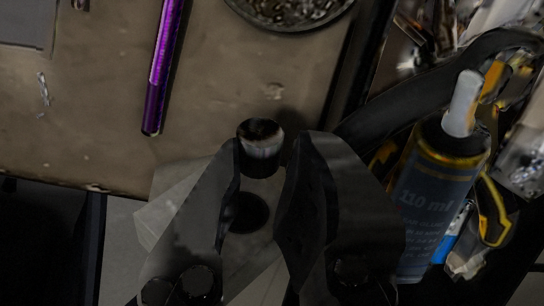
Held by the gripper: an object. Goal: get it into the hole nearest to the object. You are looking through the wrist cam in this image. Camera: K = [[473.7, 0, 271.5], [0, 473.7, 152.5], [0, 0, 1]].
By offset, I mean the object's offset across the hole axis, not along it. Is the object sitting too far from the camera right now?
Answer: No
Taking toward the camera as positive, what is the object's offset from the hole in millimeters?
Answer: 3.2 mm
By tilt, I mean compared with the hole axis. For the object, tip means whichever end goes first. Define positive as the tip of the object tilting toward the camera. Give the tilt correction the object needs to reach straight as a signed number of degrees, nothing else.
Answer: 3.6
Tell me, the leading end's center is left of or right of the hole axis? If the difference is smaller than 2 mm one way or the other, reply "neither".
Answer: Right
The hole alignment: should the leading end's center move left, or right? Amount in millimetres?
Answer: Left, 3.9 mm
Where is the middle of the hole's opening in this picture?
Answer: [241, 211]
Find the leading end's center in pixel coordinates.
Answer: [257, 163]
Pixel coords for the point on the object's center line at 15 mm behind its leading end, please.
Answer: [261, 133]
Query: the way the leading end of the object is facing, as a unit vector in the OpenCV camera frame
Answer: [-0.09, 0.60, 0.79]
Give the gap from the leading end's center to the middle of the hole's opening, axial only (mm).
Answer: 33.8 mm
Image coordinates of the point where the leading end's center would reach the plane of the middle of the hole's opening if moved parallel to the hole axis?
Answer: [251, 219]
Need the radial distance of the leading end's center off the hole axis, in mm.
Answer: 5.1 mm
